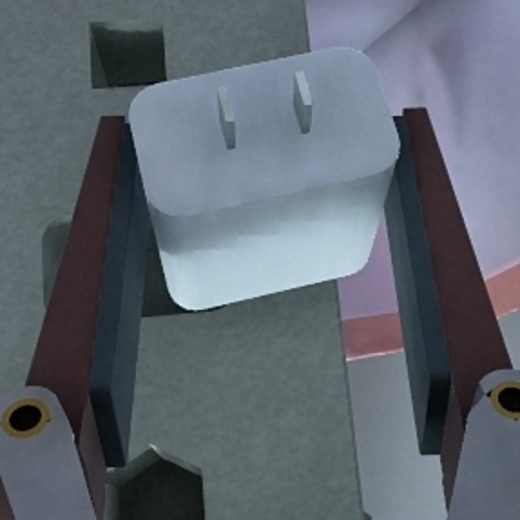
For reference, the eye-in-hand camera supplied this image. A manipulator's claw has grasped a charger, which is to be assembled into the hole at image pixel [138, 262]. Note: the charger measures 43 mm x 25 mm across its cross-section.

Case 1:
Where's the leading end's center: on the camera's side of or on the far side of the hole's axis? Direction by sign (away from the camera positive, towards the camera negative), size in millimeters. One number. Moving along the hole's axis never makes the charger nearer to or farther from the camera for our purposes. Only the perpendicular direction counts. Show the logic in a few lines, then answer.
Leading end at (262, 238), hole at (138, 262)
Gap along the axis ≈ 22.8 mm
Pushed straight in, it lands at (261, 266)
Its miss has a component of 25.4 px towards the camera
Scale that way ≈ 4.17 px/mm
Offset = 25.4 / 4.17 = 6.1 mm
Answer: -6.1

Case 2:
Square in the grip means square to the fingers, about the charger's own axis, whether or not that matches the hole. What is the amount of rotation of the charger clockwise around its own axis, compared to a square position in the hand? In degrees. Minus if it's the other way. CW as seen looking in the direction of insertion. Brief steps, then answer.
Across its leading end, its midline runs from (162, 261) to (360, 216)
Square in the fingers, that would run from (160, 241) to (363, 236)
So it's rolled about 12° counterclockwise
Answer: -12

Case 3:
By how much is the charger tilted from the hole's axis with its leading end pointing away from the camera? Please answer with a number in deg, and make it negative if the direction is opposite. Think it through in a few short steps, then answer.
If it were straight, the charger would be seen about 16° from end-on
It's seen about 22° from end-on
Its tail end leans 22 - 16 = 6° away from the camera, so its leading end points towards the camera
Answer: -6

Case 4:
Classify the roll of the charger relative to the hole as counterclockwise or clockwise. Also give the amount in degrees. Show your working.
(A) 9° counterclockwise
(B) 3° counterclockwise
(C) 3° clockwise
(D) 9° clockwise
Across its leading end, its midline runs from (162, 261) to (360, 216)
Matched to the hole, that would run from (160, 247) to (363, 230)
So it's rolled about 9° counterclockwise
Answer: A
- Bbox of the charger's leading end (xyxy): [150, 165, 376, 317]
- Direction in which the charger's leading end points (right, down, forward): [-0.05, 0.41, 0.91]
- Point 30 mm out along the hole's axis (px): (123, 224)
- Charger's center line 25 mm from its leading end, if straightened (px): (264, 201)
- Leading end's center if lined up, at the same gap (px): (127, 234)
